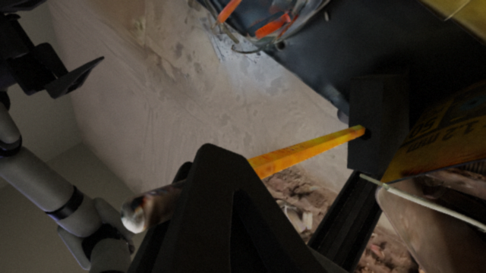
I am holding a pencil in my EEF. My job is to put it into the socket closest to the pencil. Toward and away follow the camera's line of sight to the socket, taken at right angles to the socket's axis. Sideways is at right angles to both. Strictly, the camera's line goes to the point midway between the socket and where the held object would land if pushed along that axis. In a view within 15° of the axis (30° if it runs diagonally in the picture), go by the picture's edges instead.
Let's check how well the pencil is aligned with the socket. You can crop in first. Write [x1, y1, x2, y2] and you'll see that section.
[310, 50, 410, 150]
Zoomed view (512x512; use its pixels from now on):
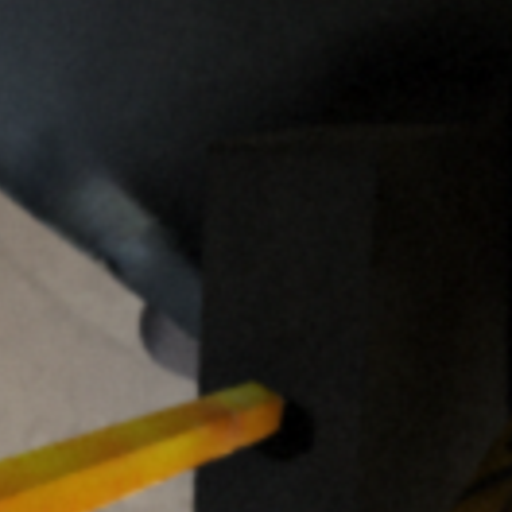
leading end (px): (280, 401)
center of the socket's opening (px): (280, 429)
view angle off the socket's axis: 26°
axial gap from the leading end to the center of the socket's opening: 1.2 mm
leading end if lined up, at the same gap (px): (276, 431)
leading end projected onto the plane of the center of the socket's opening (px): (284, 399)

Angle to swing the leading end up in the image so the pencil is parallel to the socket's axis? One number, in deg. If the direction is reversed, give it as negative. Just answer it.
1

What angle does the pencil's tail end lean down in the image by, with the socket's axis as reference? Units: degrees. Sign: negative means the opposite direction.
-1

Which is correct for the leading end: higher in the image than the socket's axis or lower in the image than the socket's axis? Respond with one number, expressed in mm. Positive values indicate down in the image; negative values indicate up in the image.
-3.7

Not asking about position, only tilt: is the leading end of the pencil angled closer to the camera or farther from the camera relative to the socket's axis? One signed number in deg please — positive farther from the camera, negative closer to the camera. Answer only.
12

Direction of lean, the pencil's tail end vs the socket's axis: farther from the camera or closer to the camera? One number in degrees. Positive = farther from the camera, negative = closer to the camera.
-12

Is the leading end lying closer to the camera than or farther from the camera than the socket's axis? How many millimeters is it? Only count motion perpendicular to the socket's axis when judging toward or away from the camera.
2.8 mm closer
